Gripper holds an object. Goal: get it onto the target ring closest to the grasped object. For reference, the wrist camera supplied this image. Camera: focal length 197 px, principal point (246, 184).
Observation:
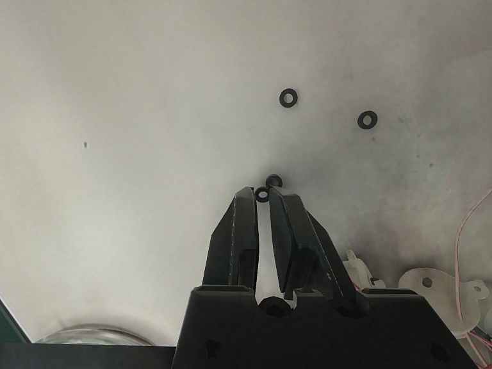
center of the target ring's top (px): (274, 183)
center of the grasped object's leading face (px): (262, 193)
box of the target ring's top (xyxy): [265, 175, 282, 191]
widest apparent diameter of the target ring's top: 17 px
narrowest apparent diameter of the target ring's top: 16 px
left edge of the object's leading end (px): (254, 193)
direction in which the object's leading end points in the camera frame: [0.01, -0.45, 0.89]
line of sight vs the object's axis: 30°
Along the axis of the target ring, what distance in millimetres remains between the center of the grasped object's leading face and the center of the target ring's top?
Unclear from nearly end-on: about 0 to 5 mm. A look from the side would help.
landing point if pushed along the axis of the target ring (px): (262, 192)
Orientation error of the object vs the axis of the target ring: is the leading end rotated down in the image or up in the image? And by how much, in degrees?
Unclear from this view: somewhere between 28° up and 35° down. A closer look or another angle would help.
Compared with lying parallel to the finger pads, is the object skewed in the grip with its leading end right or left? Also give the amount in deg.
Hard to tell from this view: somewhere between 8° left and 53° right. I'd look again from closer, or from another side.
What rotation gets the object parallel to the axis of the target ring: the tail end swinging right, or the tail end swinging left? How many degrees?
Hard to tell from this view: somewhere between 32° left and 28° right. A closer look or another angle would help.
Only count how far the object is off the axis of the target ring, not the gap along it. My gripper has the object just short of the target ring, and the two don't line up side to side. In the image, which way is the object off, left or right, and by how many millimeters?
Left, 6.2 mm
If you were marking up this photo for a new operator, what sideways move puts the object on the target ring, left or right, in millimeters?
Right, 6.2 mm
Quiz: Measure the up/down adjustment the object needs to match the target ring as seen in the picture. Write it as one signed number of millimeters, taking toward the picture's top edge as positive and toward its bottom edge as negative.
+5.3 mm
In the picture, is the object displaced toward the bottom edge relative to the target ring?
Yes
